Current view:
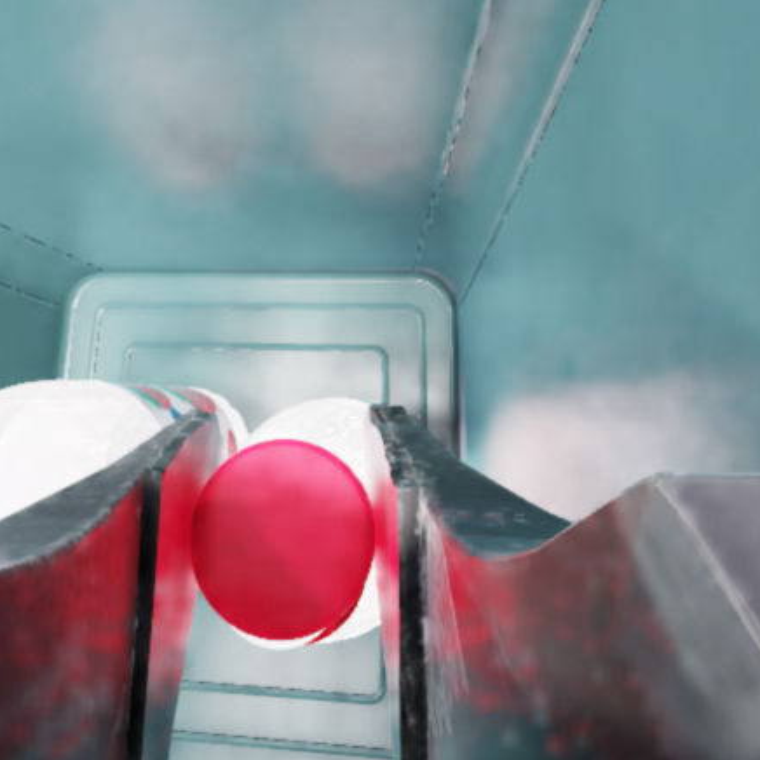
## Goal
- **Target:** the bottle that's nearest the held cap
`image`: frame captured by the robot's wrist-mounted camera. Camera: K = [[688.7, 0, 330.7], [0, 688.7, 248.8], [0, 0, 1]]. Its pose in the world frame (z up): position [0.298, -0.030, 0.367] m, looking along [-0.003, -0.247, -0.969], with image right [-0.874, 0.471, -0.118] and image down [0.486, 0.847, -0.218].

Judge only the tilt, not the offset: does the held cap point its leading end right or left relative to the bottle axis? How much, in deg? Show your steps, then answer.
Leading end at [288, 530]
10 mm back along its center line: [283, 534]
If it were straight, that would be at [277, 540]
The difference has a component of 5.1 px right
At about 5.85 px/mm, that's 5.1 / 5.85 = 0.9 mm
Its rear end leans asin(0.9 / 10) = 5° that way, so its leading end points left
Answer: 5° left
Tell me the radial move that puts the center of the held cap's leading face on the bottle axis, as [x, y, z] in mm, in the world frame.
[6.3, 6.5, 0.0]
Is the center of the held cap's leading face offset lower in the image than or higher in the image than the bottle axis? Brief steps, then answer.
Leading end at [288, 530], bottle at [277, 576]
Gap along the axis ≈ 3.2 mm
Pushed straight on, it lands at [291, 526]
Its miss has a component of 50.1 px up in the image
Scale that way ≈ 5.78 px/mm
Offset = 50.1 / 5.78 = 8.7 mm
Answer: Higher
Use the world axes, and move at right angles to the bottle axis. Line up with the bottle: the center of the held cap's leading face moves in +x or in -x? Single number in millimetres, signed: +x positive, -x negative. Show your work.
Move right ≈ -2.5 mm, along [-0.88, 0.47, 0.00]
Move down in the image ≈ 8.7 mm, along [0.47, 0.88, 0.00]
x: -2.5 × -0.88 + 8.7 × 0.47 = 6.3 mm
Answer: 6.3
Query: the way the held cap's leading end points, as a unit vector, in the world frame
[0.12, 0.04, -0.99]
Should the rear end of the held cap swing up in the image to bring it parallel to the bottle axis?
No
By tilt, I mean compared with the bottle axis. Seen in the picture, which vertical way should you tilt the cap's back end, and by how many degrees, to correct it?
Down, 6°
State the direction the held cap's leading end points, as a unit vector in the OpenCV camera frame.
[0.03, 0.31, 0.95]
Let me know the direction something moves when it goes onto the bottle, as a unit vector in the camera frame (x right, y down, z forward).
[0.12, 0.22, 0.97]
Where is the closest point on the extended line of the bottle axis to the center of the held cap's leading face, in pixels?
[274, 581]
